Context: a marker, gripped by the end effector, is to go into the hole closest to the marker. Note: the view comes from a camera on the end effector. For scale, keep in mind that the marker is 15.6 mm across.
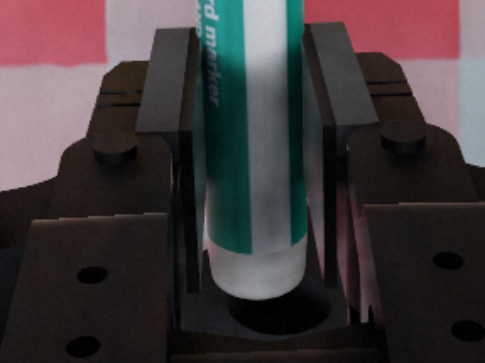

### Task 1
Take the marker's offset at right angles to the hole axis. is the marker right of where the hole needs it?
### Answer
no
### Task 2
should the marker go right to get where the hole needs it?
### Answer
yes
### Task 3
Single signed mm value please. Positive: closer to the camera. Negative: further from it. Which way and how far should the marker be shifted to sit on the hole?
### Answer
3.2
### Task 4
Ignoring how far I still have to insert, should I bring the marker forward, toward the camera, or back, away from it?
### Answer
I should bring it forward.
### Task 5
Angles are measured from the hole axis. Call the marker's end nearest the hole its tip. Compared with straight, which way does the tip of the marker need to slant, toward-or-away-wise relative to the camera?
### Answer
Away from the camera
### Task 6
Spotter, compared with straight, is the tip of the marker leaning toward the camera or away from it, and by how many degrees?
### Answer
Toward the camera, 2°
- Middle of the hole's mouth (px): (279, 300)
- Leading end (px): (258, 275)
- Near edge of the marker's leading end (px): (258, 304)
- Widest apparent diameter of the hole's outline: 106 px
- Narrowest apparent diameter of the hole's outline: 67 px
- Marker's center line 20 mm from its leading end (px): (254, 161)
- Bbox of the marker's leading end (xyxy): [211, 249, 304, 303]
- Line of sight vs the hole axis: 53 deg
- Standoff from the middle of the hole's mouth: 2.2 mm
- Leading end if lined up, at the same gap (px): (279, 288)
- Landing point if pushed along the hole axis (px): (258, 287)
